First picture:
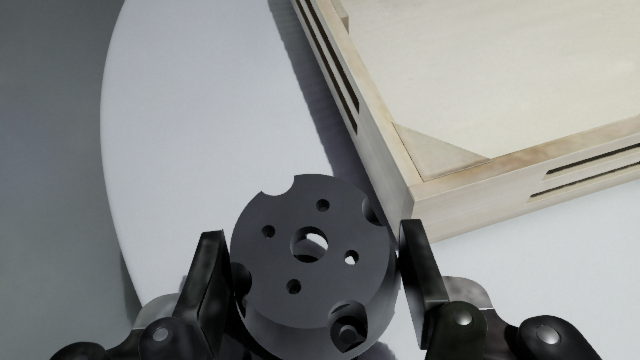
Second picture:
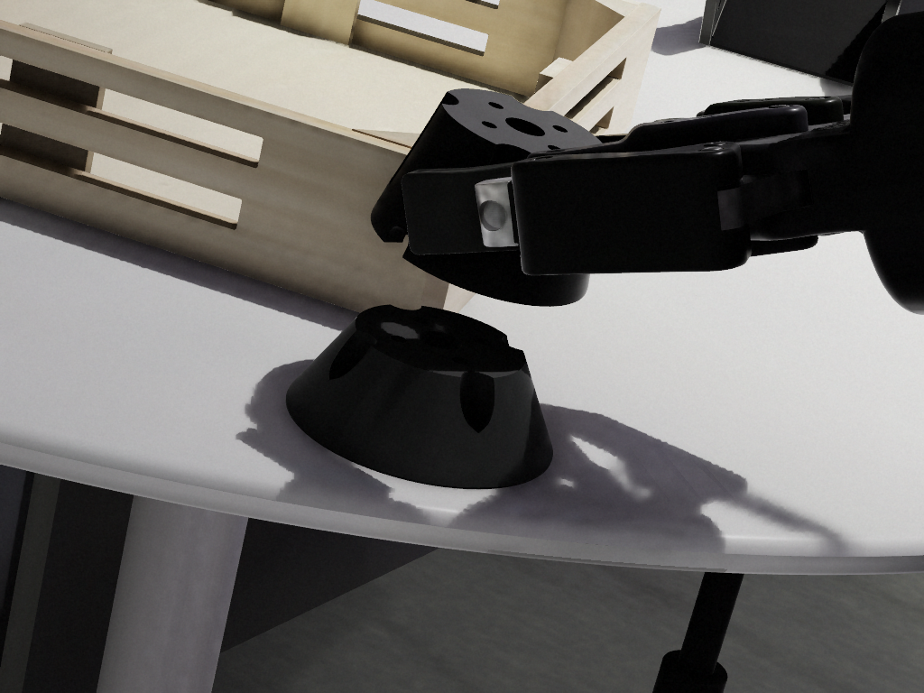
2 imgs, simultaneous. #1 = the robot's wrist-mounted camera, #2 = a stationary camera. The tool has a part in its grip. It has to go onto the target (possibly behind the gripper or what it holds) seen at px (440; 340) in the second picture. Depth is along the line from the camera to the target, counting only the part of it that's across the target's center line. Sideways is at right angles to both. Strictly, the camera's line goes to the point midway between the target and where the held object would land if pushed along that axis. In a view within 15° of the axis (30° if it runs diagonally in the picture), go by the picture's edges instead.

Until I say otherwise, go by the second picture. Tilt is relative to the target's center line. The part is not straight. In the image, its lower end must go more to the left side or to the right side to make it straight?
right
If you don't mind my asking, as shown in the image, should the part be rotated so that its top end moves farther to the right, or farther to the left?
Its top end should move 6° farther to the left.
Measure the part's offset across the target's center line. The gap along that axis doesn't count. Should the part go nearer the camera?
Yes
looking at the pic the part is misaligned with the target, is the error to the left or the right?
to the right
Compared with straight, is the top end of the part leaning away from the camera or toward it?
Toward
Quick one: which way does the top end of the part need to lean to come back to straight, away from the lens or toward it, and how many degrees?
Away from the lens, 2°
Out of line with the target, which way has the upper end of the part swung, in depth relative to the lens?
Toward the lens
